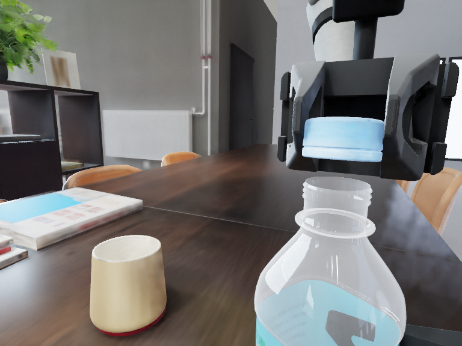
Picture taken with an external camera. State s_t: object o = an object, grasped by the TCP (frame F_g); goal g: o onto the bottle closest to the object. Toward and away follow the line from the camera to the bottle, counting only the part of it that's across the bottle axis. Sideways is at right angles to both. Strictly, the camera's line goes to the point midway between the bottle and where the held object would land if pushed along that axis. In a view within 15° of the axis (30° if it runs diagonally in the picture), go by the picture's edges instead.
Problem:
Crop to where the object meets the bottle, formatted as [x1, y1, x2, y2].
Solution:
[280, 70, 430, 220]
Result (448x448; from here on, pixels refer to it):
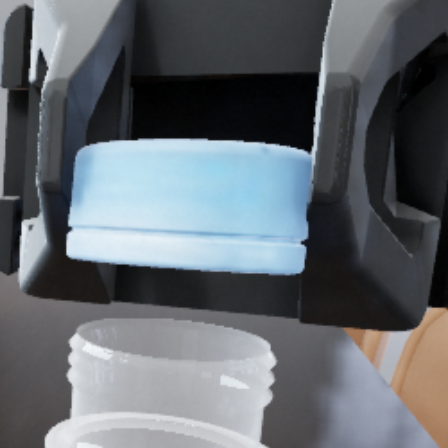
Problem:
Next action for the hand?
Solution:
Tilt the object's upper end 5.2° nearer to the camera, pivoting on its bottom. Shift the object 2.3 mm nearer to the camera. Then slide it straight on.
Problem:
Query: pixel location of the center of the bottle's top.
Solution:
(169, 341)
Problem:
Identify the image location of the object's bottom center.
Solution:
(178, 264)
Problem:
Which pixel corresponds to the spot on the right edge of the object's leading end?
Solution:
(302, 273)
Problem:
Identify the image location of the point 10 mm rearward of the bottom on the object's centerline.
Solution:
(185, 192)
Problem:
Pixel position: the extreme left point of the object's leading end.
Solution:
(66, 257)
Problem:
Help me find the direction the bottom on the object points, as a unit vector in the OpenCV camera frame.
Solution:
[-0.06, 0.99, 0.11]
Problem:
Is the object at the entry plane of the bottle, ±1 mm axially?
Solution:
no
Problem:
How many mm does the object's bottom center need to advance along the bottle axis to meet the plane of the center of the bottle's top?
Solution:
10.4 mm
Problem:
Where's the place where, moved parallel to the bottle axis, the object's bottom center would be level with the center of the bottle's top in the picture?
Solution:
(172, 338)
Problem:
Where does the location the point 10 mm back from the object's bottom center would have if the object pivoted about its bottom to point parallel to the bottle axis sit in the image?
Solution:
(185, 192)
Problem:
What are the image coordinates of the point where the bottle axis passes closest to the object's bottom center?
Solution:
(176, 266)
